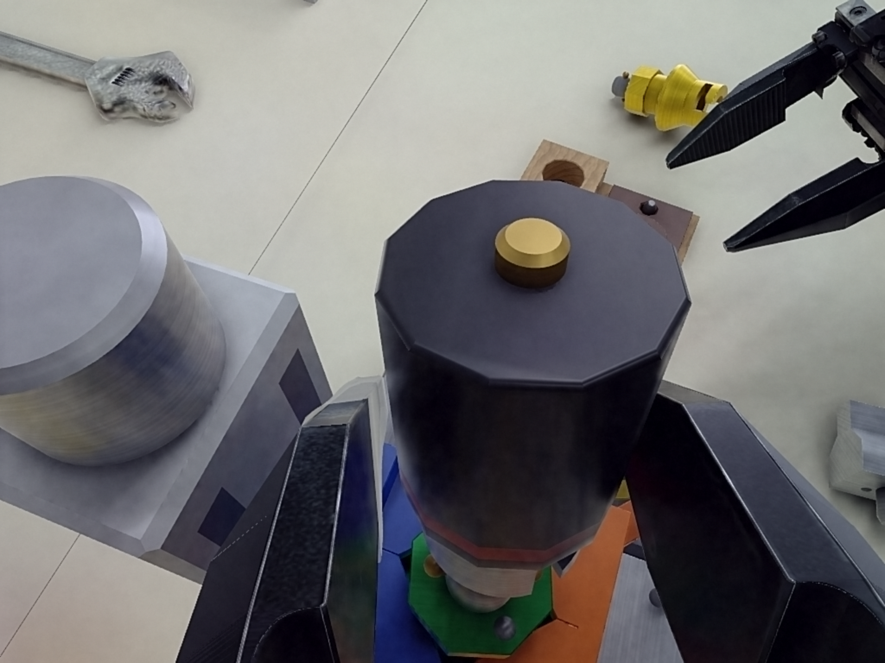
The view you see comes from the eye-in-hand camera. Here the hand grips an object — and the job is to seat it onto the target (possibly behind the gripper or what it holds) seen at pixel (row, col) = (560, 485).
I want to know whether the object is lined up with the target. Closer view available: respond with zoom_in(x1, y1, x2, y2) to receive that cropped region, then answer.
zoom_in(330, 360, 610, 640)
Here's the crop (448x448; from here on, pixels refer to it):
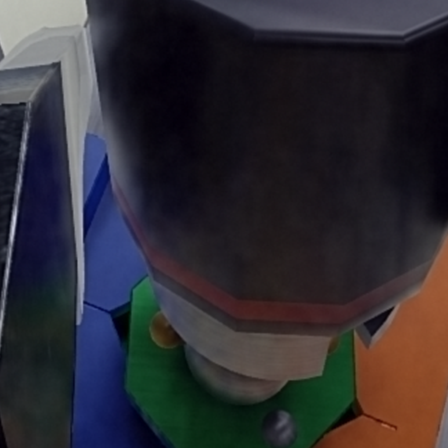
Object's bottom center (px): (275, 248)
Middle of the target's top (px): (249, 320)
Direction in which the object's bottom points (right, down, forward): [0.02, 0.67, 0.74]
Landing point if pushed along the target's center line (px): (270, 261)
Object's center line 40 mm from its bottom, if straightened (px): (318, 130)

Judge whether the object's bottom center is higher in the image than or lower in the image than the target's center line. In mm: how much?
Higher, 6.9 mm

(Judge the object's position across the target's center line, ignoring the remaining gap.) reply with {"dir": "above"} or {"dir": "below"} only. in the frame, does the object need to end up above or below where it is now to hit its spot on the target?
{"dir": "below"}

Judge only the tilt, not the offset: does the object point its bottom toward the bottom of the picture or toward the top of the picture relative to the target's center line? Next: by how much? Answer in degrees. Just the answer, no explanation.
Down, 12°

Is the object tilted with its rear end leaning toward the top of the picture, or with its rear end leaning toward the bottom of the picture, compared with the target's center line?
Up
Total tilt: 13°
